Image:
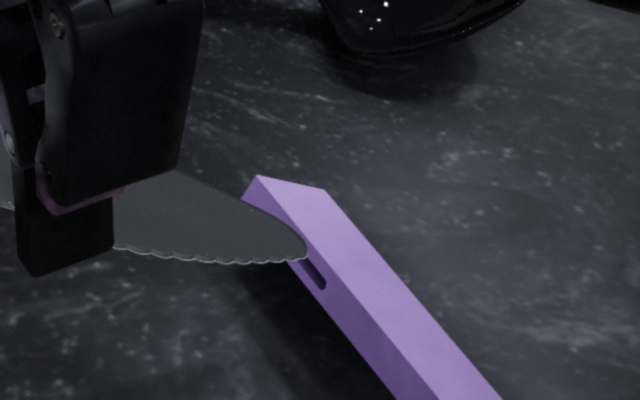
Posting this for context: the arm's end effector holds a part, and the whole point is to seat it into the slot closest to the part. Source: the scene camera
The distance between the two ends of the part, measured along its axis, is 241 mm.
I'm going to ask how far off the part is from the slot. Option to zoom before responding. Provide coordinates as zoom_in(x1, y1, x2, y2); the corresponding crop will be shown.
zoom_in(50, 30, 420, 400)
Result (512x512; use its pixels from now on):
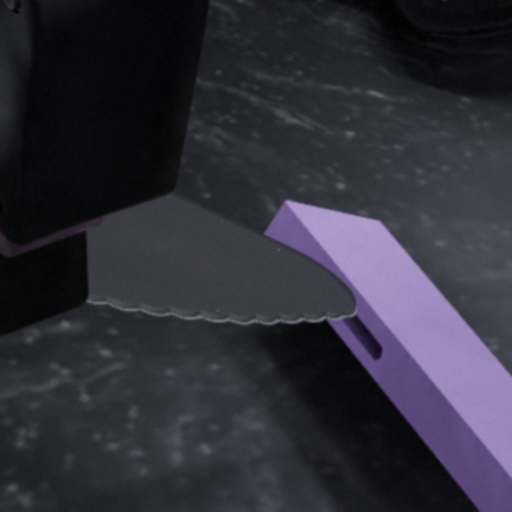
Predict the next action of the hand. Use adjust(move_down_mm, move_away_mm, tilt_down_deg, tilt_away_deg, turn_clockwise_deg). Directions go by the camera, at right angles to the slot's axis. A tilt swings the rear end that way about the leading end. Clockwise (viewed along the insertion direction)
adjust(5.8, 6.6, 0, -1, 0)
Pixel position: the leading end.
(349, 289)
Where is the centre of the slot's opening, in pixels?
(350, 319)
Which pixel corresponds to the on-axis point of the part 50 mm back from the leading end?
(167, 255)
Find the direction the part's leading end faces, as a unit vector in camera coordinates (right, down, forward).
[0.68, 0.14, 0.72]
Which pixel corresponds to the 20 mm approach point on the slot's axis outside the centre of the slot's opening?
(282, 306)
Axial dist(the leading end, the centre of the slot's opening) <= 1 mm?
No
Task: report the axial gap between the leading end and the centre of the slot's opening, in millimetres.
9 mm
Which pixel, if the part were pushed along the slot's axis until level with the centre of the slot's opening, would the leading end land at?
(379, 295)
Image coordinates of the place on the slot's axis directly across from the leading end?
(321, 314)
